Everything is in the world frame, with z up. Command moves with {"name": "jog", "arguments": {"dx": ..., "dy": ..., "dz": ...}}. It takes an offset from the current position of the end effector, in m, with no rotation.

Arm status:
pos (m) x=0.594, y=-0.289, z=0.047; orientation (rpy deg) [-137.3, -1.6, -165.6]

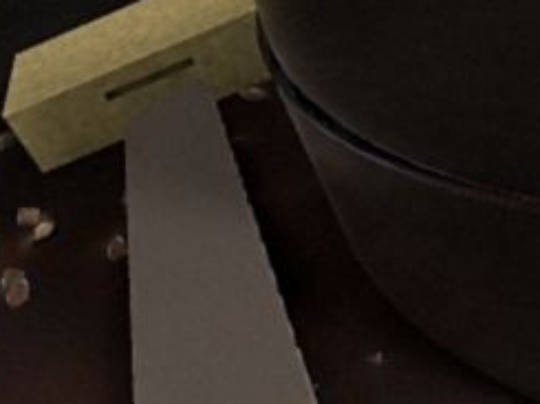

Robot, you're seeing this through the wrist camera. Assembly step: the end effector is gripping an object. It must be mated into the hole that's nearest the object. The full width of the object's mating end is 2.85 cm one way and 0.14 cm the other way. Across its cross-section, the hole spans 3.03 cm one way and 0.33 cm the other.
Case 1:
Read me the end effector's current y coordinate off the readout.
-0.289 m
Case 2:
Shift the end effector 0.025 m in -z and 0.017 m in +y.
{"name": "jog", "arguments": {"dx": 0.000, "dy": 0.017, "dz": -0.025}}
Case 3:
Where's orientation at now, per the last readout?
[-137.3, -1.6, -165.6]
